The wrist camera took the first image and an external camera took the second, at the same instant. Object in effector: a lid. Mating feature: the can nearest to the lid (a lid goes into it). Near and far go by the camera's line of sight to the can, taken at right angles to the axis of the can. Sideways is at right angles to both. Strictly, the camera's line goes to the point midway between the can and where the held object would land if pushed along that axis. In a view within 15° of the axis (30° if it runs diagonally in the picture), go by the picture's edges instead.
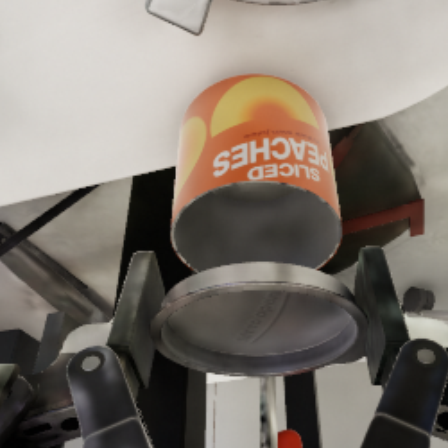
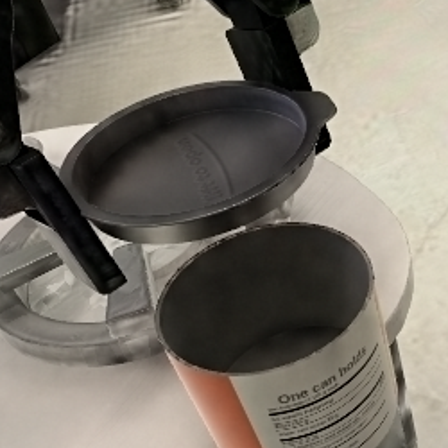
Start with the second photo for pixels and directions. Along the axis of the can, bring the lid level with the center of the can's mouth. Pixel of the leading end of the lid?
(243, 277)
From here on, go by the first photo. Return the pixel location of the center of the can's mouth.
(256, 240)
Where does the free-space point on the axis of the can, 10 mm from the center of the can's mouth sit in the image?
(257, 262)
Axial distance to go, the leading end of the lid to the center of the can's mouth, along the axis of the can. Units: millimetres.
38.1 mm
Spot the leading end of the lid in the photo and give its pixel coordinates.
(258, 316)
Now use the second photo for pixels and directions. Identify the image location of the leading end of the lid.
(201, 169)
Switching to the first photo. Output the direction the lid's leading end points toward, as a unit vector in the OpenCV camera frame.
[-0.02, -0.87, 0.50]
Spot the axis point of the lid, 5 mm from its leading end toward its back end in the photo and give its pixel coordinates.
(259, 330)
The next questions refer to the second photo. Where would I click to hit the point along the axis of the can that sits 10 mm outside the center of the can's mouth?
(256, 266)
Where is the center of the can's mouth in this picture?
(265, 292)
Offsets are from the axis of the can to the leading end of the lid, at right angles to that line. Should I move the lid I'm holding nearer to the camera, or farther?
I should move it nearer.
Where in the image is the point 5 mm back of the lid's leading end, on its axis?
(195, 153)
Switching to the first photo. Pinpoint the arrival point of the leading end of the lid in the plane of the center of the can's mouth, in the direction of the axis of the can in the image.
(256, 221)
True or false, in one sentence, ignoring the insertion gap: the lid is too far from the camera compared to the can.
False, it is not too far from the camera.
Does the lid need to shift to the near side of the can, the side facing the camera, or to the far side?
far
